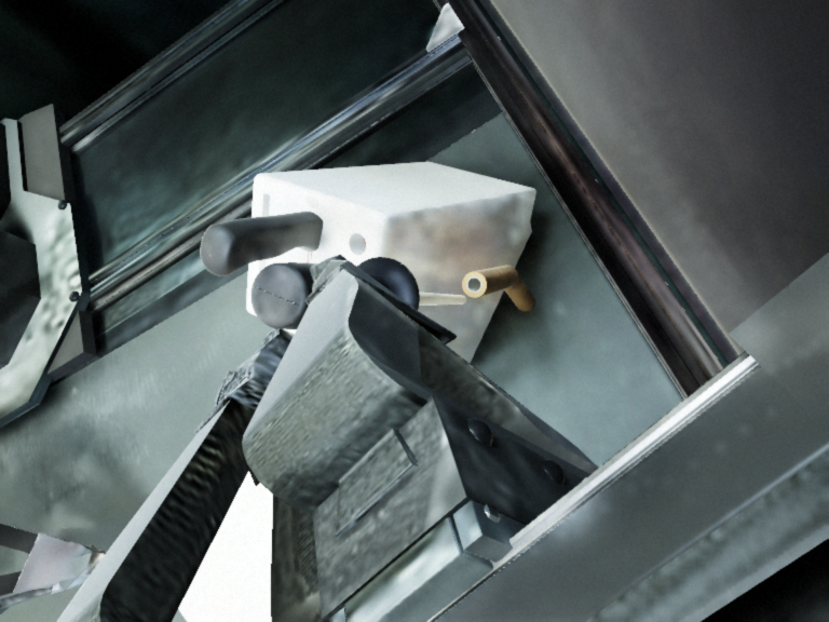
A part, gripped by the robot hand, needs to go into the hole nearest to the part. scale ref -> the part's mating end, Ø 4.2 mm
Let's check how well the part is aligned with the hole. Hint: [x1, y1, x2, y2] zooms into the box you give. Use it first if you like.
[420, 240, 530, 350]
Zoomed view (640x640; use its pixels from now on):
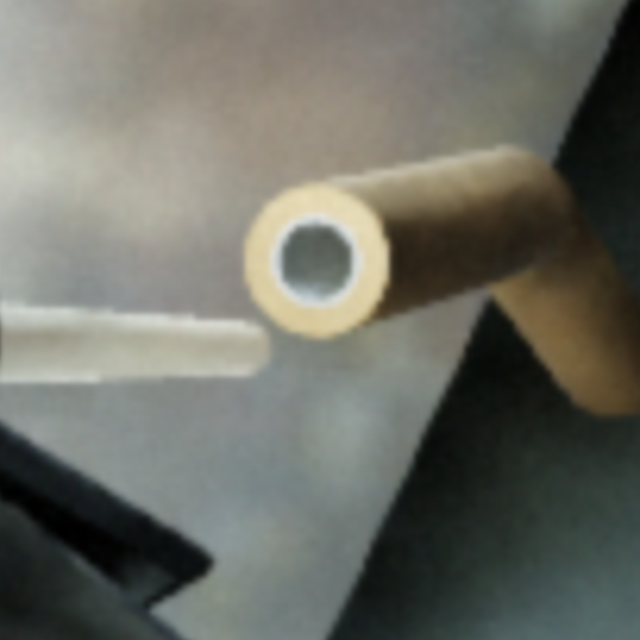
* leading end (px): [250, 348]
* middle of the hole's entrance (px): [316, 261]
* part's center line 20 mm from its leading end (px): [158, 346]
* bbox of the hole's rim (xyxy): [278, 221, 354, 301]
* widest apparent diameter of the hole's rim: 80 px
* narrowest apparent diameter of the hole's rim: 75 px
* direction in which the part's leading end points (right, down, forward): [0.38, -0.01, 0.93]
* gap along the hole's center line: 2.6 mm
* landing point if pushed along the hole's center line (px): [262, 345]
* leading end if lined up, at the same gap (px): [305, 264]
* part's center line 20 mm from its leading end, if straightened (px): [154, 379]
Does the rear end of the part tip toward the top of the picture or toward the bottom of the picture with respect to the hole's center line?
up
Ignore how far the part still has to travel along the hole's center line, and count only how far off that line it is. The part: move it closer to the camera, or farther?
Closer
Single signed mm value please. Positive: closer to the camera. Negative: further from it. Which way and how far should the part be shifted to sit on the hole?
5.6
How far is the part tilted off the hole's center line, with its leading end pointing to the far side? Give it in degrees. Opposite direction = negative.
3
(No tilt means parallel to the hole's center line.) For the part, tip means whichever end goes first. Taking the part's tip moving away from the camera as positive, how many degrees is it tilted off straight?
3°
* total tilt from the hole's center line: 6°
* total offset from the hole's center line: 7.3 mm
